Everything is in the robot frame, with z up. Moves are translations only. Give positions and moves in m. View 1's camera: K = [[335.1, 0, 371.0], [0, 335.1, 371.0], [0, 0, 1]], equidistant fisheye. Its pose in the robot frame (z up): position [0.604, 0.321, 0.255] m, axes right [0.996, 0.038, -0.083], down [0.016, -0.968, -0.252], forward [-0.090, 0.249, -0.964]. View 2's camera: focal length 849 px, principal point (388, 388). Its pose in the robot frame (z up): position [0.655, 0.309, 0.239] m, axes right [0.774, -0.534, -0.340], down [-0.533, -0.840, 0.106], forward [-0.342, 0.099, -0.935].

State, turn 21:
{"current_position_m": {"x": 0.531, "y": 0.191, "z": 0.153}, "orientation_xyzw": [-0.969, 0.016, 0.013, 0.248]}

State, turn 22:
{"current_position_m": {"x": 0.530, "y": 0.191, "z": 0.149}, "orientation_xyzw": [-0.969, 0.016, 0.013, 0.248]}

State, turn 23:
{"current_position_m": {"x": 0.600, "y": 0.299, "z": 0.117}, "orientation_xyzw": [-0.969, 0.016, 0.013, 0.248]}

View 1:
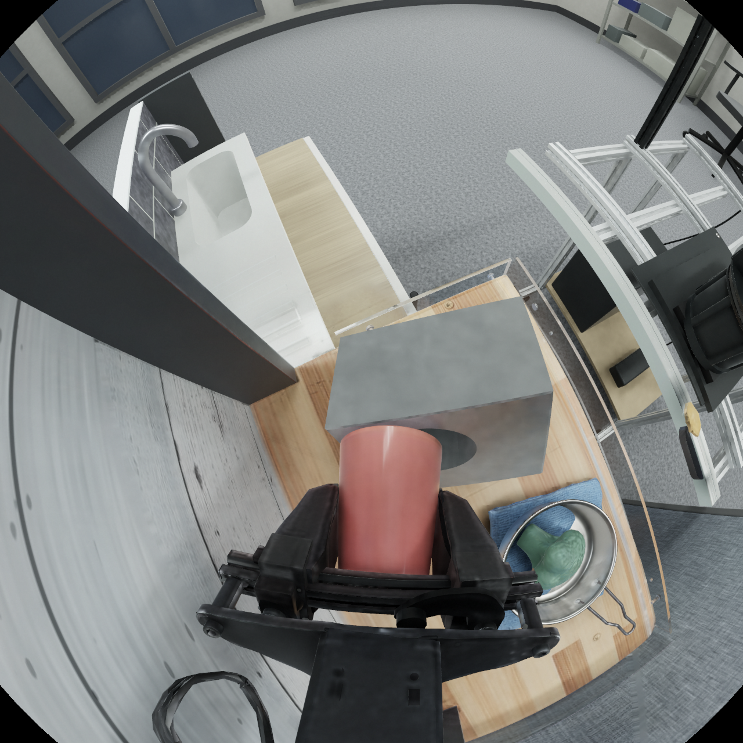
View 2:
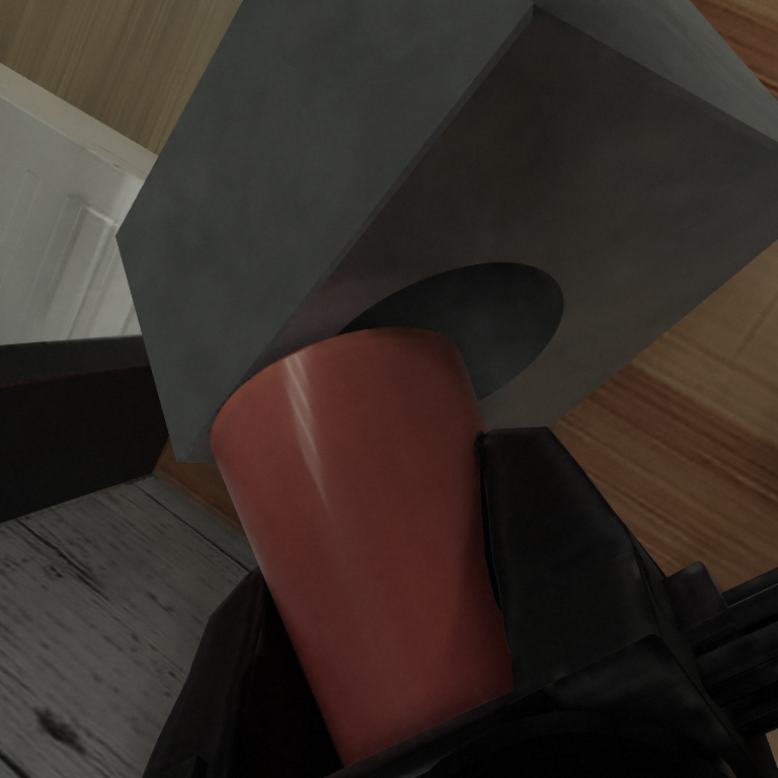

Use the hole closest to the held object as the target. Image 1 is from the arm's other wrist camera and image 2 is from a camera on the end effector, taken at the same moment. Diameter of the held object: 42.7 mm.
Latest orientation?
[-0.969, 0.016, 0.013, 0.248]
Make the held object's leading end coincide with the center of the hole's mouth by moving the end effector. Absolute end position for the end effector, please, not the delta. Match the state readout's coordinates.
{"x": 0.615, "y": 0.298, "z": 0.106}
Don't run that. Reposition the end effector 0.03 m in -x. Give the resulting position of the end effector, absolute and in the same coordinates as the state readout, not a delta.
{"x": 0.570, "y": 0.299, "z": 0.117}
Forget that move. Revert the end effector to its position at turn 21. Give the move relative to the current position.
{"x": -0.069, "y": -0.108, "z": 0.036}
